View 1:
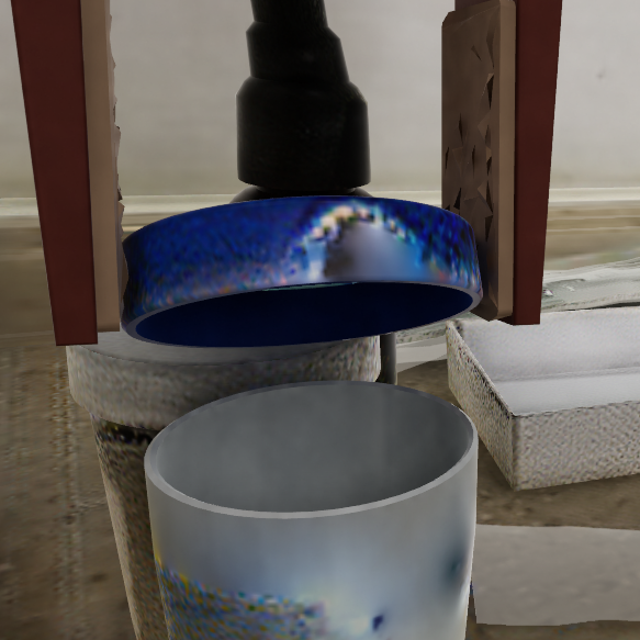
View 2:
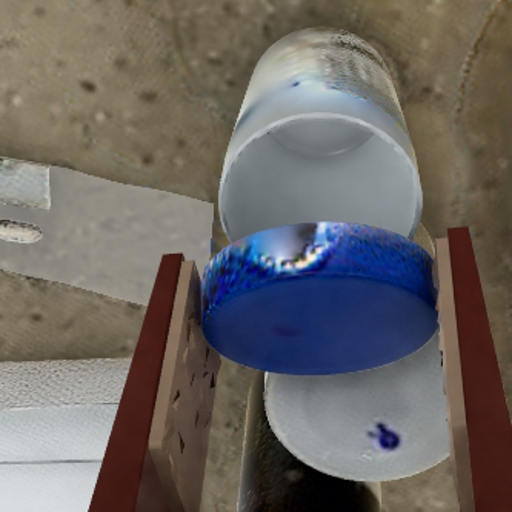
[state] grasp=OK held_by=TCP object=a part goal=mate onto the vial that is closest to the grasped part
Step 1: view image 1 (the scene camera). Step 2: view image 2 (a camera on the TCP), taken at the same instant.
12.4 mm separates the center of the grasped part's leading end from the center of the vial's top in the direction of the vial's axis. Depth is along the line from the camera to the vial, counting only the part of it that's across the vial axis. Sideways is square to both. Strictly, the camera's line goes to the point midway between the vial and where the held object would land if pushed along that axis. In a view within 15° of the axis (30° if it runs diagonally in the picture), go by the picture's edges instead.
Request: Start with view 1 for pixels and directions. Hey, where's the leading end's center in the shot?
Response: (315, 318)

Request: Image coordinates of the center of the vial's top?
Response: (320, 437)

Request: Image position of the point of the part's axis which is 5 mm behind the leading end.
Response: (310, 277)

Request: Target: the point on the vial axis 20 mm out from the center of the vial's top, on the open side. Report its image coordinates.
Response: (315, 274)

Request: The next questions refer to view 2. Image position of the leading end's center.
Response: (319, 280)

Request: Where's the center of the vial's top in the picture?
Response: (320, 206)

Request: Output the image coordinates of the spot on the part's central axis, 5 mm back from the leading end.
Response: (320, 307)

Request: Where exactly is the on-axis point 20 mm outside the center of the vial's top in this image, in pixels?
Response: (319, 267)

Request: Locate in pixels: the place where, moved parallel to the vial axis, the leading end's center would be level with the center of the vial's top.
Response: (319, 243)

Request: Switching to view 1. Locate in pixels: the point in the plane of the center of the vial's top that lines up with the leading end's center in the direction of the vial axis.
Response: (318, 411)

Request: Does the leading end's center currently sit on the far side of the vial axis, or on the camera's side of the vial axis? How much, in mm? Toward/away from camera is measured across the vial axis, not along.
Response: 7.5 mm to the far side

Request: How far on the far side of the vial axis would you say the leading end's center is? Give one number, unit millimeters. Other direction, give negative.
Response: 7.5

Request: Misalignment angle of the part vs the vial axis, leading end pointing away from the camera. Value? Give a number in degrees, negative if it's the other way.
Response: -29

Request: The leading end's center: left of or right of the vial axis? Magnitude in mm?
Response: 0.2 mm left

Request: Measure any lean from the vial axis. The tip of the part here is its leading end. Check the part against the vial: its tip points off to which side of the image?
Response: Right

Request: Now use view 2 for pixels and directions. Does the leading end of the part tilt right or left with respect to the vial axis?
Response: Left

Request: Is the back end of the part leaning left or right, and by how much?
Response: Right, 3°
